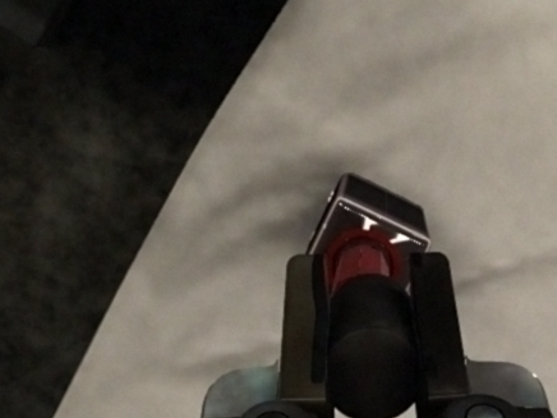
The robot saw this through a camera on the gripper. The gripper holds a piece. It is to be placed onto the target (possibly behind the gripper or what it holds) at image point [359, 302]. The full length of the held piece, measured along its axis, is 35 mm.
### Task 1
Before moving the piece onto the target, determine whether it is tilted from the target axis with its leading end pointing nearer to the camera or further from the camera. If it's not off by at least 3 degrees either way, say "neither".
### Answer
neither
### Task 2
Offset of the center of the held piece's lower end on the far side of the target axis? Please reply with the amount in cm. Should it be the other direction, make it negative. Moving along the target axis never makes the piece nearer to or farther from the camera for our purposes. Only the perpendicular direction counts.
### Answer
-0.21
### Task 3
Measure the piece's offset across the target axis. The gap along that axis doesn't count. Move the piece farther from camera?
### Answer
Yes
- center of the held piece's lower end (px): (371, 313)
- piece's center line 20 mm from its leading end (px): (372, 346)
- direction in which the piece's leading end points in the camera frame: [-0.05, -0.27, 0.96]
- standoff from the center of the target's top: 1.48 cm
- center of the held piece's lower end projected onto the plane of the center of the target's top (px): (371, 293)
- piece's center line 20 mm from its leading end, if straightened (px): (371, 347)
